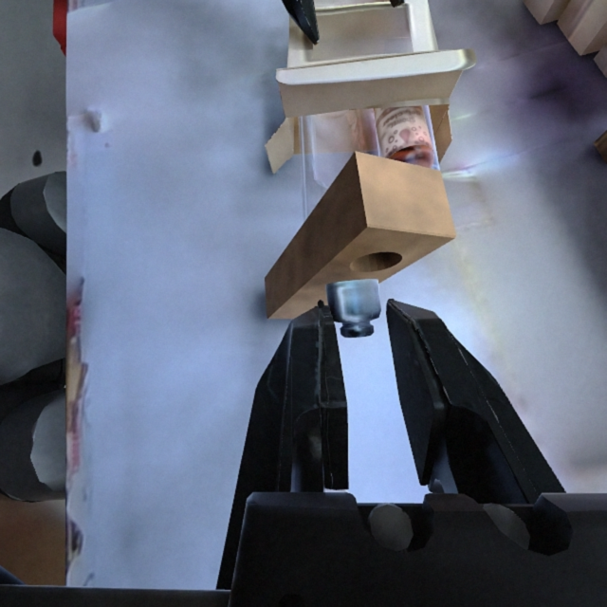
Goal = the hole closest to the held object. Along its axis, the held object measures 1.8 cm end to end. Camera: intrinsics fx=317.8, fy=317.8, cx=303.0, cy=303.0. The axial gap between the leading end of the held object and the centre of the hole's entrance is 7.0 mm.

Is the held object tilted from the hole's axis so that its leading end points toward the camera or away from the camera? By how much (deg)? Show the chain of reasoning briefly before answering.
If it were straight, the held object would be seen about 71° from end-on
It's seen about 86° from end-on
Its tail end leans 86 - 71 = 15° away from the camera, so its leading end points toward the camera
=> 15° toward

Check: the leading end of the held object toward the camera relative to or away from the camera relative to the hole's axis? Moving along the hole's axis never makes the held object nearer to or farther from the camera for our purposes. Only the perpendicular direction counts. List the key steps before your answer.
Leading end at (351,281), hole at (375,262)
Gap along the axis ≈ 7.0 mm
Pushed straight in, it lands at (348,262)
Its miss has a component of 4.6 px toward the camera
Scale that way ≈ 1.08 px/mm
Offset = 4.6 / 1.08 = 4.3 mm
=> toward

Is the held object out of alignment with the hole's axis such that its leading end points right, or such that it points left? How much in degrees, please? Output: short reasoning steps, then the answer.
Leading end at (351,281)
10 mm back along its center line: (354,311)
If it were straight, that would be at (355,310)
The difference has a component of 1.3 px left
At about 3.06 px/mm, that's 1.3 / 3.06 = 0.4 mm
Its tail end leans asin(0.4 / 10) = 2° that way, so its leading end points right
=> 2° right

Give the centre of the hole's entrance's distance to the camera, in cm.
11.4 cm

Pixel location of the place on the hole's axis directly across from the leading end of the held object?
(378,281)
